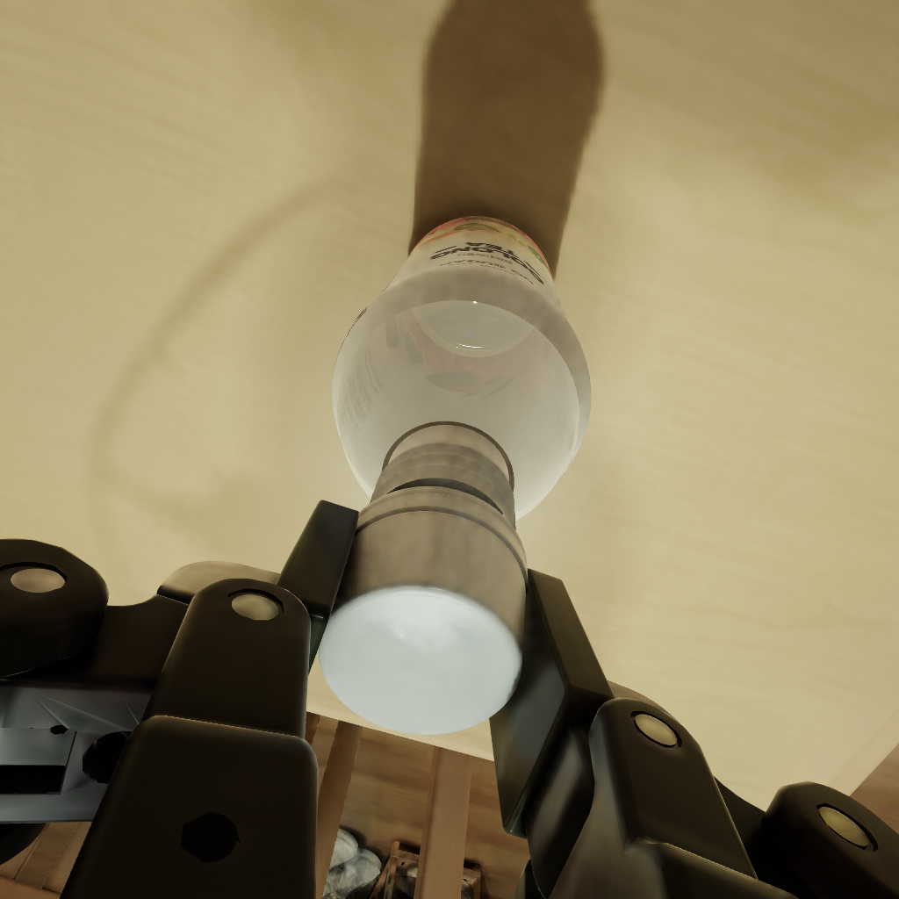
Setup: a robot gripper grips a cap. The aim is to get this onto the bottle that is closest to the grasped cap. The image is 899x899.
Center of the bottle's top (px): x=438, y=541
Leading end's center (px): x=432, y=566
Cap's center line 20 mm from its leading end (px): x=420, y=650
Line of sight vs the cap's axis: 38 deg
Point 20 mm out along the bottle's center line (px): x=425, y=621
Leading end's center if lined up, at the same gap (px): x=438, y=543
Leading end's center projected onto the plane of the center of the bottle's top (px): x=432, y=564
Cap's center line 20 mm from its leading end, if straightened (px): x=419, y=649

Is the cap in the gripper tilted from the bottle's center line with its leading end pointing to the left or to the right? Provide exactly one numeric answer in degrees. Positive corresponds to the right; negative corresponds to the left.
-1

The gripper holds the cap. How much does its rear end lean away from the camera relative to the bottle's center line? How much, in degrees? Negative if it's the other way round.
+1

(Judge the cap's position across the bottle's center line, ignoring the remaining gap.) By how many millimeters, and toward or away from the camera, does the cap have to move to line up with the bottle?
5 mm toward the camera.
